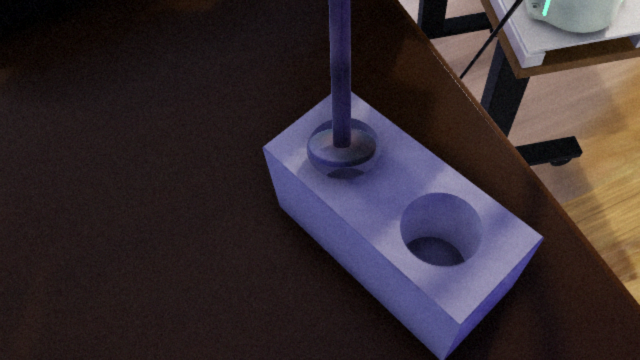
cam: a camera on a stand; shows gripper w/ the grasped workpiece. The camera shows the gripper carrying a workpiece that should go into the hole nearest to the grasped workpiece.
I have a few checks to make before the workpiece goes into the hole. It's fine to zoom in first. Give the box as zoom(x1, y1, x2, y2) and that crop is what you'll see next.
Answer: zoom(220, 0, 530, 310)
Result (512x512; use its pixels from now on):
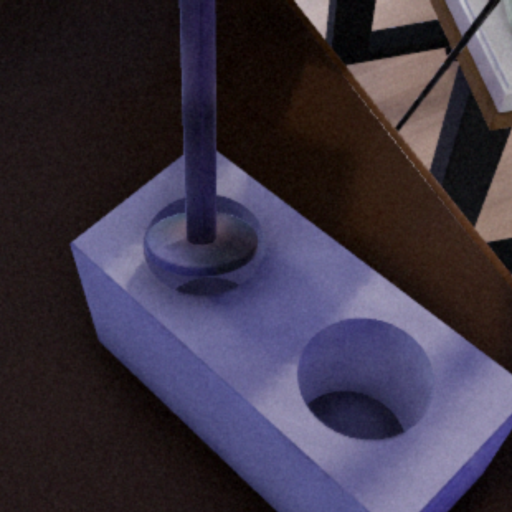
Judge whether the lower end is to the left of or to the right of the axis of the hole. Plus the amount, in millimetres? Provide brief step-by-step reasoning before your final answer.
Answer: Lower end at (201, 247), hole at (203, 243)
Gap along the axis ≈ 4.4 mm
Pushed straight in, it lands at (202, 261)
Its miss has a component of 2.3 px to the left
Scale that way ≈ 5.78 px/mm
Offset = 2.3 / 5.78 = 0.4 mm
=> left, 0.4 mm
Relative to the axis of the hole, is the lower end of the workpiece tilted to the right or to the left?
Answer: left
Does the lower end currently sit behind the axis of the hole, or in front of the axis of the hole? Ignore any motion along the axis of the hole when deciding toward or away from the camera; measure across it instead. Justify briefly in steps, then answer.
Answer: Lower end at (201, 247), hole at (203, 243)
Gap along the axis ≈ 4.4 mm
Pushed straight in, it lands at (202, 261)
Its miss has a component of 18.5 px toward the viewer
Scale that way ≈ 4.81 px/mm
Offset = 18.5 / 4.81 = 3.8 mm
=> in front
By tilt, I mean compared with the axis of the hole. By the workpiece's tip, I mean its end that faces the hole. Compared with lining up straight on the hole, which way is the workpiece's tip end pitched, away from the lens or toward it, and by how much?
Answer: Toward the lens, 25°
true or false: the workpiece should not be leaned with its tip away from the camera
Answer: false
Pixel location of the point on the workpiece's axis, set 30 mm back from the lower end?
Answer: (198, 75)
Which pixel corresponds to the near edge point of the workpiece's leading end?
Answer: (205, 278)
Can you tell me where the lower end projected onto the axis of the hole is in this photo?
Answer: (202, 228)
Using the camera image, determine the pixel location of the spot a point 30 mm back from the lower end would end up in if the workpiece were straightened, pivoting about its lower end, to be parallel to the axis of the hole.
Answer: (192, 127)
